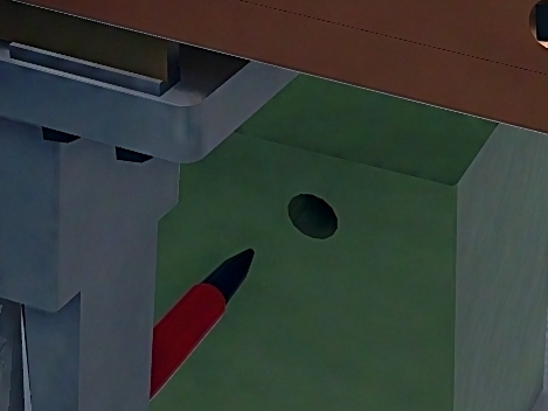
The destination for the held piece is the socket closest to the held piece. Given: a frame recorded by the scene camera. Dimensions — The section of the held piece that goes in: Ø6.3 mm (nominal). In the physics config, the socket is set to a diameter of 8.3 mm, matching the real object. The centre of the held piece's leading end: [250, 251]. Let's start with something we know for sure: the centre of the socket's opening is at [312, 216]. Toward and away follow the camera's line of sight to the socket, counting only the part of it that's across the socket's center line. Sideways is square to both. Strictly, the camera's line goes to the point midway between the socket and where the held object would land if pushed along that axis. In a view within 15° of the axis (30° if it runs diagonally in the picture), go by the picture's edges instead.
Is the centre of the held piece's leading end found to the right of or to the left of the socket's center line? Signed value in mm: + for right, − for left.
-3.9
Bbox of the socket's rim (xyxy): [288, 194, 337, 238]
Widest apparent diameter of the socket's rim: 54 px
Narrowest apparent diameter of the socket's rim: 39 px
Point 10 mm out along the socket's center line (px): [283, 254]
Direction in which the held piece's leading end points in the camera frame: [0.35, -0.51, 0.79]
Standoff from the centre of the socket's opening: 14.3 mm
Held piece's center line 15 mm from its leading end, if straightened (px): [201, 313]
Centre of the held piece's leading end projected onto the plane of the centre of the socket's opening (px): [294, 197]
